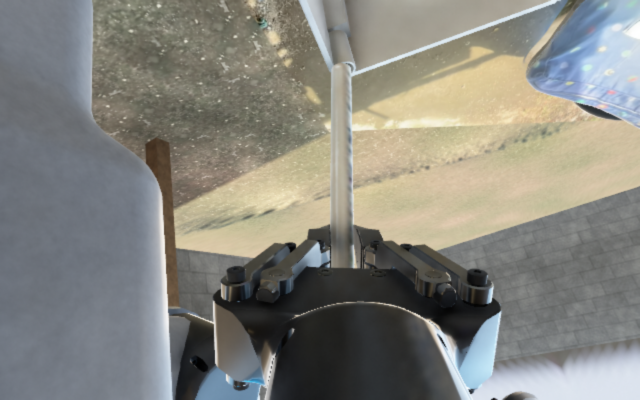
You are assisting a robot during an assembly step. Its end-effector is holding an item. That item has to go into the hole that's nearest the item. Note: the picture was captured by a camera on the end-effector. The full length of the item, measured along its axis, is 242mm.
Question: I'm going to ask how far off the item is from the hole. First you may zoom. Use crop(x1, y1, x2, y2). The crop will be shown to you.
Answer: crop(290, 30, 400, 140)
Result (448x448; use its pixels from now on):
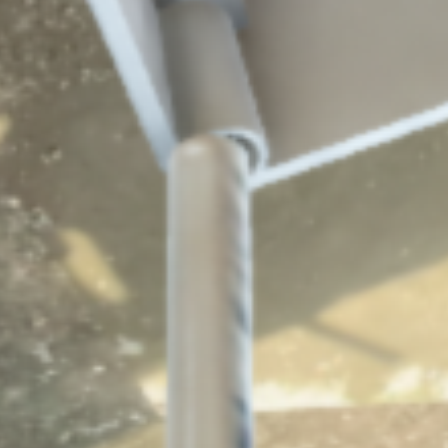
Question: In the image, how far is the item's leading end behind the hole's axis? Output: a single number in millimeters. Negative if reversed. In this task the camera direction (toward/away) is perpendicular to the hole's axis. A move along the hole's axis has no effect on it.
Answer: -6
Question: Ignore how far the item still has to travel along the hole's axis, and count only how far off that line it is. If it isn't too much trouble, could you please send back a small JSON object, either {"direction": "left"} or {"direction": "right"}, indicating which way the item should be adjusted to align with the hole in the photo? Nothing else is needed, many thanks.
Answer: {"direction": "right"}
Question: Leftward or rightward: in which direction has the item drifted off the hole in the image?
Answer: Leftward
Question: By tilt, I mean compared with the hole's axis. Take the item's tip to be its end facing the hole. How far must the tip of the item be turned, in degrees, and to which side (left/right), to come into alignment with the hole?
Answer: 12 degrees, left
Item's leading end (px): (208, 161)
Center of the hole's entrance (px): (218, 165)
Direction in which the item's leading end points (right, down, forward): [0.02, -0.93, 0.36]
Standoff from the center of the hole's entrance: 3 mm
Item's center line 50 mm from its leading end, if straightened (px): (273, 400)
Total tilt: 12°
